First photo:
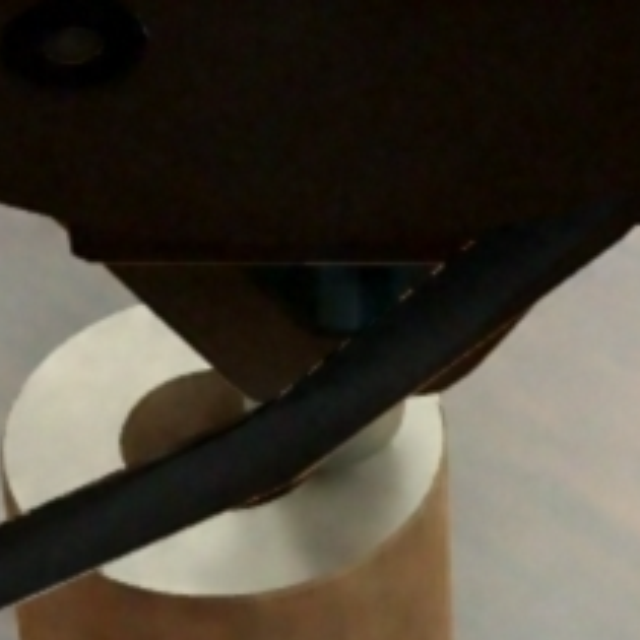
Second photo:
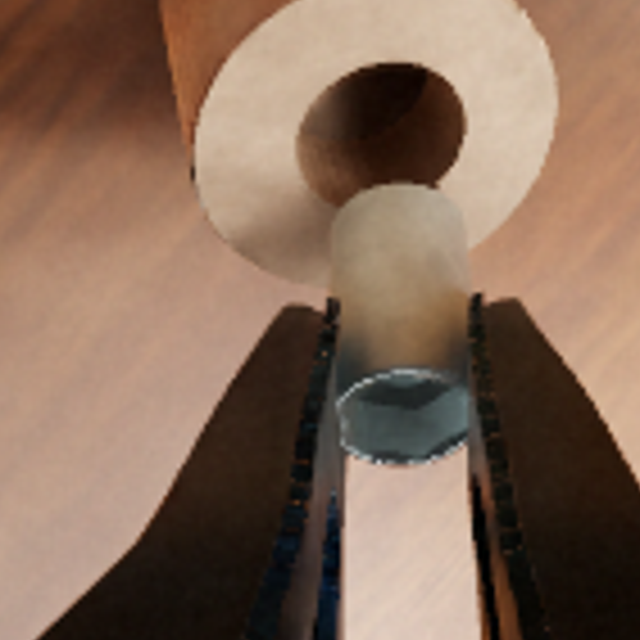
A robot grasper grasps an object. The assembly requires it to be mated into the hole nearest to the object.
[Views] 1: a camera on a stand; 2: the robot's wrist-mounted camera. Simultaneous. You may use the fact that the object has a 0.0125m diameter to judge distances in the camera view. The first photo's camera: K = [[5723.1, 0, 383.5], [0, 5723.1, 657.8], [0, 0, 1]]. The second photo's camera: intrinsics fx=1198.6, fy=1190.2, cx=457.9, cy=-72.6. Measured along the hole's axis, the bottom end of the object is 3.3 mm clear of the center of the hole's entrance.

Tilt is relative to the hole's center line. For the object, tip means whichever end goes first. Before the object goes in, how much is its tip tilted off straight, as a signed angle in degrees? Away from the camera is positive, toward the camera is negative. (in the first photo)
+14°
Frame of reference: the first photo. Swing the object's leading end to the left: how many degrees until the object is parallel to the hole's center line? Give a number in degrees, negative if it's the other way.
-6
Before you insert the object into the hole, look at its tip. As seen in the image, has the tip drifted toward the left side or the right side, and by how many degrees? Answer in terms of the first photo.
The left side, 6 degrees
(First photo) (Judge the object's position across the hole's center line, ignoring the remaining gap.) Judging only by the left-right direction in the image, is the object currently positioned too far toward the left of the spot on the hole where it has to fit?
No
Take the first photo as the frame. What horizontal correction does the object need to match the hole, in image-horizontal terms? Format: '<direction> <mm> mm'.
left 7.9 mm
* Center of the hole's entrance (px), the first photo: [223, 438]
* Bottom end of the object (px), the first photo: [324, 404]
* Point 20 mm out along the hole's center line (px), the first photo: [209, 246]
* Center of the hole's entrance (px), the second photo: [382, 138]
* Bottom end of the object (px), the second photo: [398, 229]
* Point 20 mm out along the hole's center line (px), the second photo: [445, 277]
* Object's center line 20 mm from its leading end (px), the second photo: [406, 415]
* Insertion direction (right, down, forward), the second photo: [-0.30, -0.39, 0.87]
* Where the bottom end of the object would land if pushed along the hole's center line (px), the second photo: [389, 208]
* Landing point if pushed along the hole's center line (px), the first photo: [325, 434]
